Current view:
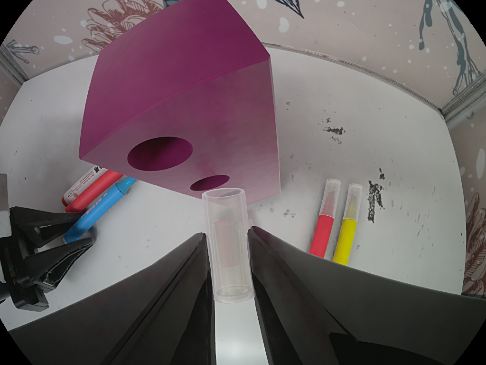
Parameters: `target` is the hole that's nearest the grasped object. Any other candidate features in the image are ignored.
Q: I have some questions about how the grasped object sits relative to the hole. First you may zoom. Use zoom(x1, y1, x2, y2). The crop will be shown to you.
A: zoom(130, 130, 350, 350)
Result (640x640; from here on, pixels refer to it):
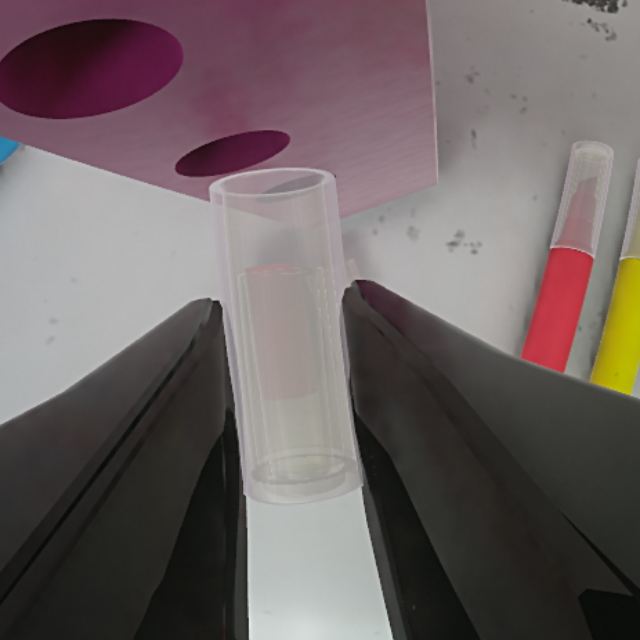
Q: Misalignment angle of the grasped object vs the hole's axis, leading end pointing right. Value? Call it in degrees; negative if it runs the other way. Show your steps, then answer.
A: Leading end at (272,183)
30 mm back along its center line: (298,434)
If it were straight, that would be at (348,424)
The difference has a component of 50.8 px left
At about 8.64 px/mm, that's 50.8 / 8.64 = 5.9 mm
Its tail end leans asin(5.9 / 30) = 11° that way, so its leading end points right
Answer: 11
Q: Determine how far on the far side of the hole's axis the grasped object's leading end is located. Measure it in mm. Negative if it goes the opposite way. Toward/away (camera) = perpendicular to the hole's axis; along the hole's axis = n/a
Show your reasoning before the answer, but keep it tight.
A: Leading end at (272,183), hole at (233,155)
Gap along the axis ≈ 7.3 mm
Pushed straight in, it lands at (255,127)
Its miss has a component of 20.2 px to the near side
Scale that way ≈ 2.38 px/mm
Offset = 20.2 / 2.38 = 8.5 mm
Answer: -8.5
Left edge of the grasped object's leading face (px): (209,188)
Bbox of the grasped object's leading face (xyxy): [209, 167, 334, 196]
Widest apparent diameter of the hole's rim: 119 px
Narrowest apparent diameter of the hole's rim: 35 px
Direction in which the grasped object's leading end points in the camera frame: [-0.11, -0.96, 0.26]
